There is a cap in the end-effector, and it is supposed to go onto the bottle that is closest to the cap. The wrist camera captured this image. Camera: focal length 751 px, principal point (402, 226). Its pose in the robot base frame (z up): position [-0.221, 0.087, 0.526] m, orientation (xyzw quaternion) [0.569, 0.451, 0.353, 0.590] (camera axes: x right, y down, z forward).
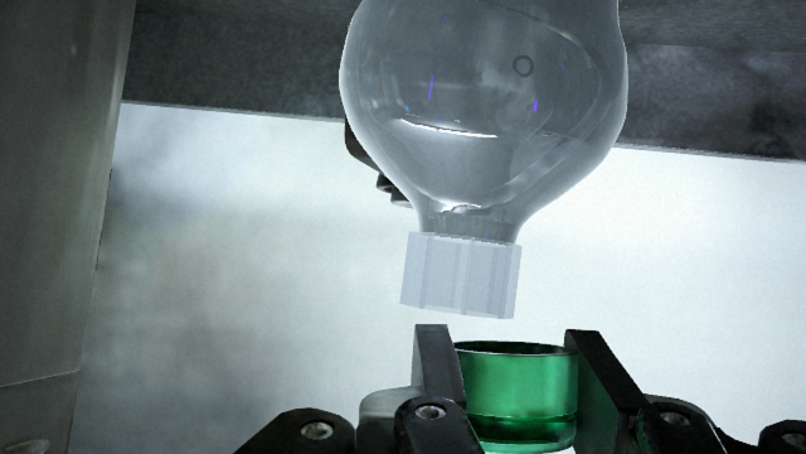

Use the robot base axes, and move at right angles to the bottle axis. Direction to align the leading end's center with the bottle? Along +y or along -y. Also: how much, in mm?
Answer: -y, 11.5 mm
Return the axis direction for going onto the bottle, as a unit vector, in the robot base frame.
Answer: [0.00, 0.00, -1.00]
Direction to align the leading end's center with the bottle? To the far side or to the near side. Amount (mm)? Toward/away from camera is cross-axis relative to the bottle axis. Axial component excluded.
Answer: Can't tell exactly from this view: probably between 13.0 mm to the near side and 6.0 mm to the far side. A closer look or another angle would help.
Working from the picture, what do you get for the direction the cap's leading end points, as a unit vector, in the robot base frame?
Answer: [-0.03, -0.10, -0.99]
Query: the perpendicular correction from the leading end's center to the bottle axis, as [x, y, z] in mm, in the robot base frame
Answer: [-4.3, -11.5, 0.0]
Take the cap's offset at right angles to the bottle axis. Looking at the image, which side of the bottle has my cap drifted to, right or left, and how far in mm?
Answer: Right, 12.2 mm
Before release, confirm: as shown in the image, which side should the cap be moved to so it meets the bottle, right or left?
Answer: Left
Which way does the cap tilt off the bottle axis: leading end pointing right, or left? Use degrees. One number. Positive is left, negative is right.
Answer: +6
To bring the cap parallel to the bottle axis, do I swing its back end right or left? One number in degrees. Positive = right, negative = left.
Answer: -6
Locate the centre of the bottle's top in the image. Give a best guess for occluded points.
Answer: (456, 311)
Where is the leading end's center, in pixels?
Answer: (508, 346)
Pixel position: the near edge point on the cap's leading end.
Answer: (510, 354)
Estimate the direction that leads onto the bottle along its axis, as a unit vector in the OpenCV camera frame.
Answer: [0.13, -0.99, 0.05]
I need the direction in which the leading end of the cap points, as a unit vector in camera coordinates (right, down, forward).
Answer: [0.03, -1.00, 0.06]
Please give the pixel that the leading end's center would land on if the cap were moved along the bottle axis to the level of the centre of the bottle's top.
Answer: (511, 318)
